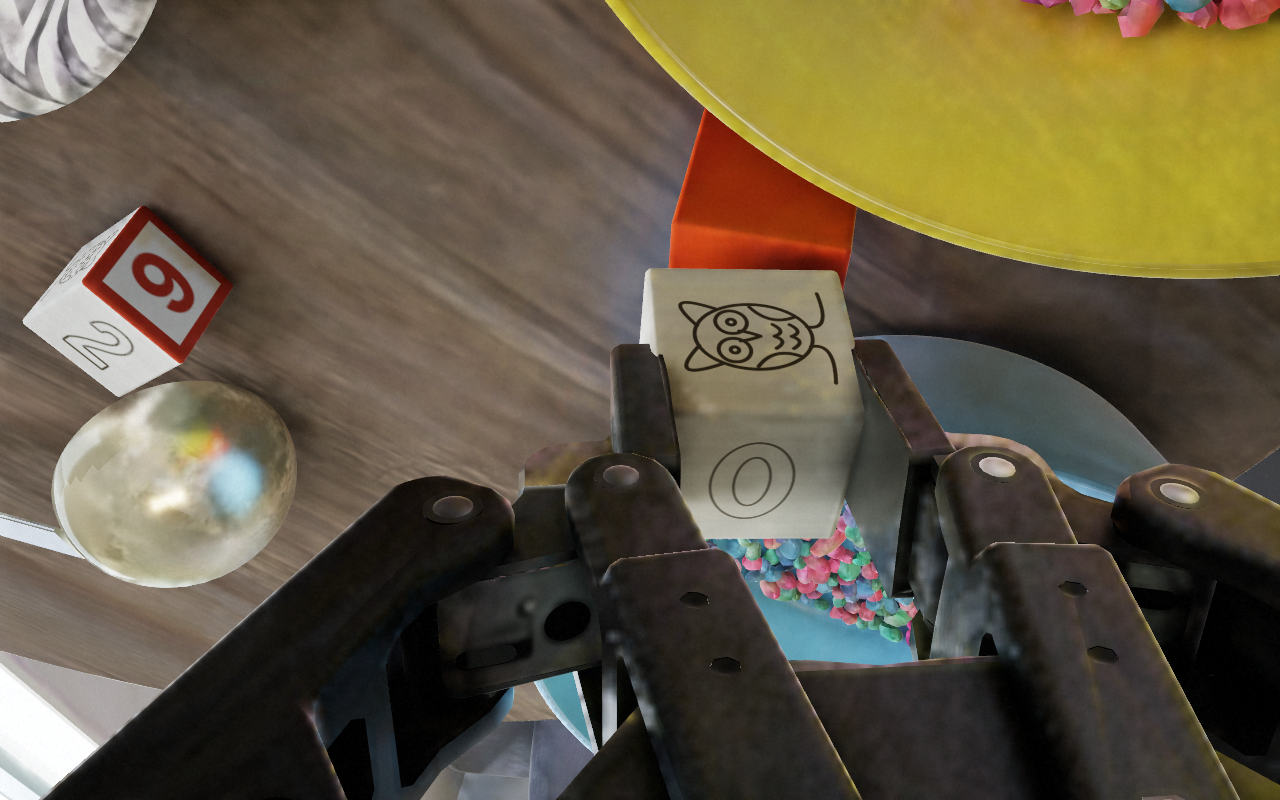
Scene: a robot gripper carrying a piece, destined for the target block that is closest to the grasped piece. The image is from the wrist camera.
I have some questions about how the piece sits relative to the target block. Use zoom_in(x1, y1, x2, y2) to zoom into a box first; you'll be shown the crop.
zoom_in(460, 130, 950, 620)
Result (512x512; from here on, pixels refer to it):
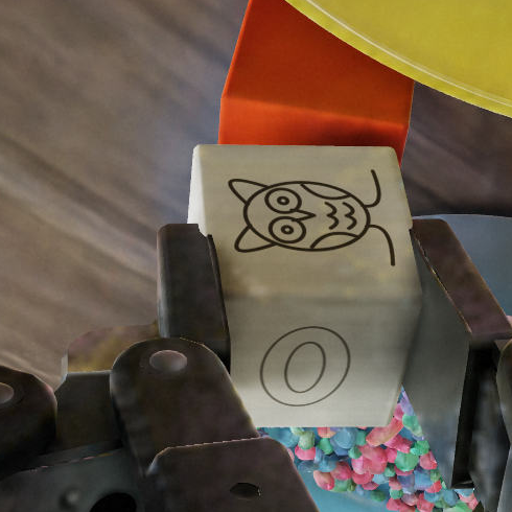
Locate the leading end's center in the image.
(283, 214)
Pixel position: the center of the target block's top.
(304, 182)
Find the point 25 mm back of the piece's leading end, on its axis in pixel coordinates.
(301, 341)
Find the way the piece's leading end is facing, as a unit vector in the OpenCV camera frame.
[-0.05, -0.75, 0.66]
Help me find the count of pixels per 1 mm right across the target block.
6.3
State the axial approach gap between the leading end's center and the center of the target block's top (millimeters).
8.0 mm
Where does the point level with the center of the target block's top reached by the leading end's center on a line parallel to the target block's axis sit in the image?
(290, 180)
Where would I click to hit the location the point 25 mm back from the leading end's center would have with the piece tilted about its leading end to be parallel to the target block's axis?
(258, 336)
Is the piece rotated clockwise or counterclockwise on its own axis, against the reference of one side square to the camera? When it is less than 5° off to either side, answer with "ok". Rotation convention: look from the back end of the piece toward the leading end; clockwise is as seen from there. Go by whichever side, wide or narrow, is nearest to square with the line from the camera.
Clockwise
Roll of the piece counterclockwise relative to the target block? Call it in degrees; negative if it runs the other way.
-1.4
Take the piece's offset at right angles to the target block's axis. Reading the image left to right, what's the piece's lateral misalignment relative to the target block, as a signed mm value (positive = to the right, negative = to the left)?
-2.2 mm
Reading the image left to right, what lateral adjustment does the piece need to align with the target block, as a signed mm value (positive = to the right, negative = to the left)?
+2.2 mm
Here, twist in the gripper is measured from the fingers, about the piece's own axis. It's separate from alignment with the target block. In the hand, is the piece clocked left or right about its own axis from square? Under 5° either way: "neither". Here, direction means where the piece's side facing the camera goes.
neither
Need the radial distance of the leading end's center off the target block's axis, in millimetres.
2.2 mm
